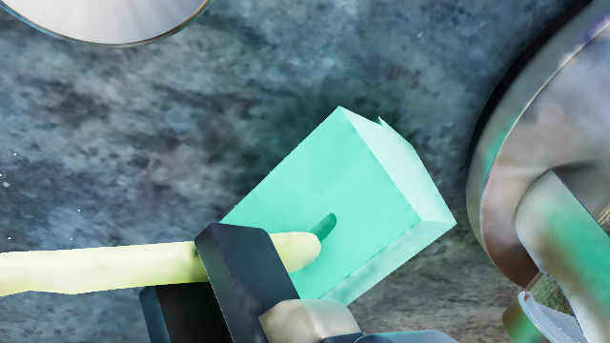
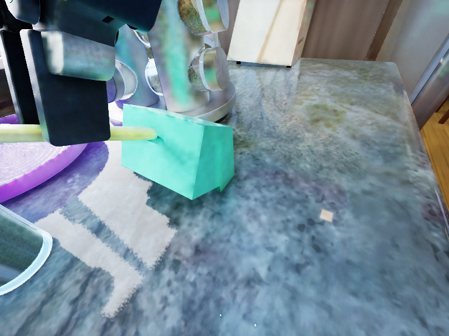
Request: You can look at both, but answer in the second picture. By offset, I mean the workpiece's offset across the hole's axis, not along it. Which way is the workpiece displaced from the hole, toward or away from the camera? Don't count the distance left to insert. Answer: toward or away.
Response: toward
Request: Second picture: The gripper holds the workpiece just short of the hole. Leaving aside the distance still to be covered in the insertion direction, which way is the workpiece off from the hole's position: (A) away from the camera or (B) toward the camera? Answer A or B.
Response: B
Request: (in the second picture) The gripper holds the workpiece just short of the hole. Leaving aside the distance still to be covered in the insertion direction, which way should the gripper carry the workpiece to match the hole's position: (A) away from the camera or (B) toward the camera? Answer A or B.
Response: A
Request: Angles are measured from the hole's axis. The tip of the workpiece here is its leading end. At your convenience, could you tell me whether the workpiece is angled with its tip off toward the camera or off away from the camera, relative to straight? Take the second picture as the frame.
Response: Away
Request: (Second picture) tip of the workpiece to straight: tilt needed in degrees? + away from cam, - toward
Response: -3°
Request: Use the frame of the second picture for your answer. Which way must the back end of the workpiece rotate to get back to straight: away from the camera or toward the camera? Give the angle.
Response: Away from the camera, 3°
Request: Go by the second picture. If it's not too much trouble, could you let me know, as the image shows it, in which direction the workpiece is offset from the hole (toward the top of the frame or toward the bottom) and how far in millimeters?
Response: Toward the top of the frame, 4.4 mm
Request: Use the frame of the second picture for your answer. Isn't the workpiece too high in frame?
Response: Yes
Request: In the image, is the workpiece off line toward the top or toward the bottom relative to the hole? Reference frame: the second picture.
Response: Toward the top
